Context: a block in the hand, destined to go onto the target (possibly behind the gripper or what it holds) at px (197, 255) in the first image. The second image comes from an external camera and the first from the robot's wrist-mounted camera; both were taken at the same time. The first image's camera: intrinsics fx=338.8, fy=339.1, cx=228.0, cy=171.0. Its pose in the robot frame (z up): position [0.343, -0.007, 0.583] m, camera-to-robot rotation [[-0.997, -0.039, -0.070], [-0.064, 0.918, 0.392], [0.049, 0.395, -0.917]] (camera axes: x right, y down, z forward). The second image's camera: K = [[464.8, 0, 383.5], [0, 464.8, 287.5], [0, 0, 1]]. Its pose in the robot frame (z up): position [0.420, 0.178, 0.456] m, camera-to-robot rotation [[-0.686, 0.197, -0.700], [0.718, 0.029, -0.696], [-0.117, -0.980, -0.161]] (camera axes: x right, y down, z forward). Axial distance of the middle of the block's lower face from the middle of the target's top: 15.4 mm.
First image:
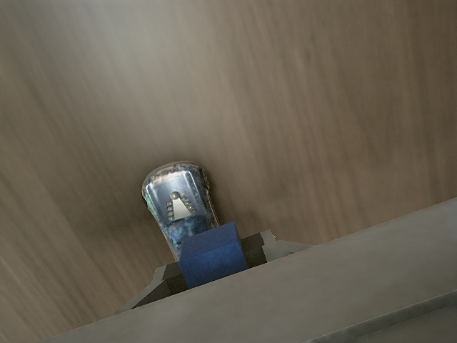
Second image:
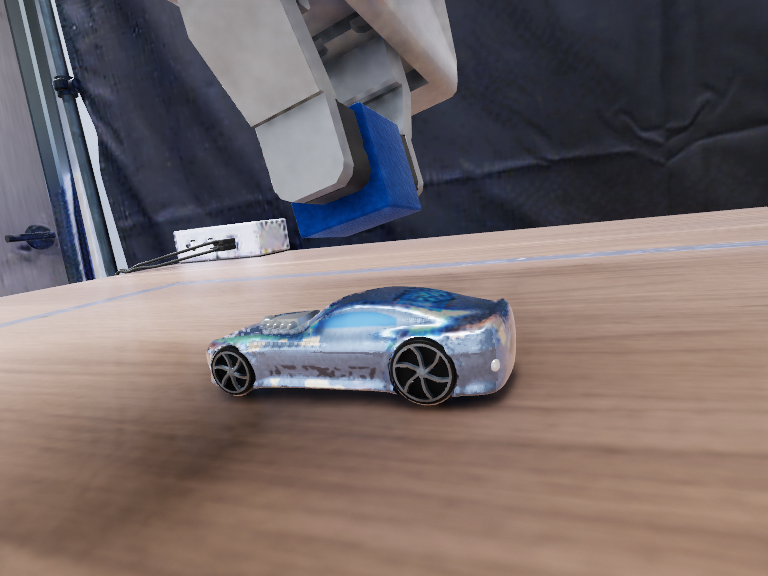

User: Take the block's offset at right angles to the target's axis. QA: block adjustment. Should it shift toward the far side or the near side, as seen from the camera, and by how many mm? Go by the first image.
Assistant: Far side, 12.9 mm
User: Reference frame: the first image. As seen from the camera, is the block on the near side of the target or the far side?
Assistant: near
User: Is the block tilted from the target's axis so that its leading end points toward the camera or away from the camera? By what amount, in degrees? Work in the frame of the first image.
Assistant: Away, 13°
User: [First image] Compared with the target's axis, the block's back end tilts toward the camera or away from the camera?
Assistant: Toward
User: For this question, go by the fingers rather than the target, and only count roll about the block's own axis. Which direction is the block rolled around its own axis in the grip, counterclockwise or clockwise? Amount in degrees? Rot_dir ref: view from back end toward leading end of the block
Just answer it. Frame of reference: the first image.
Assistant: Counterclockwise, 1°
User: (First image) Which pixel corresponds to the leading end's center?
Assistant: (217, 253)
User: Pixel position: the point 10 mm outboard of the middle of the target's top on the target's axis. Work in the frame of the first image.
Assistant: (196, 268)
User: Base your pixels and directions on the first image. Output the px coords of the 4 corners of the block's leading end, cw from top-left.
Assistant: (183, 238), (234, 220), (251, 268), (202, 285)
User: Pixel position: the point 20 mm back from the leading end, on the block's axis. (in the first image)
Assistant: (219, 274)
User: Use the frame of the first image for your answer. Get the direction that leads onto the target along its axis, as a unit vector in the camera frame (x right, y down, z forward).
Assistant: [-0.05, -0.40, 0.92]
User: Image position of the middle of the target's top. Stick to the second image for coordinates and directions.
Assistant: (382, 290)
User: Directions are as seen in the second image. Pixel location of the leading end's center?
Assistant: (365, 223)
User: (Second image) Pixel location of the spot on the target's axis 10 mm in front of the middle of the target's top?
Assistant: (376, 247)
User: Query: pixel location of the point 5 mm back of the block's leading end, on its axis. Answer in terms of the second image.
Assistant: (359, 205)
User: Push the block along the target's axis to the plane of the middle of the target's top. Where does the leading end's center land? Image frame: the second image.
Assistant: (372, 281)
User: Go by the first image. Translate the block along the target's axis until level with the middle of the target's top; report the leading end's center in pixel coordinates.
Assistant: (217, 234)
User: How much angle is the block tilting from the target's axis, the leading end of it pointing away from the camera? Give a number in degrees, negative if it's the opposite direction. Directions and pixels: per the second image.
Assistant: -9
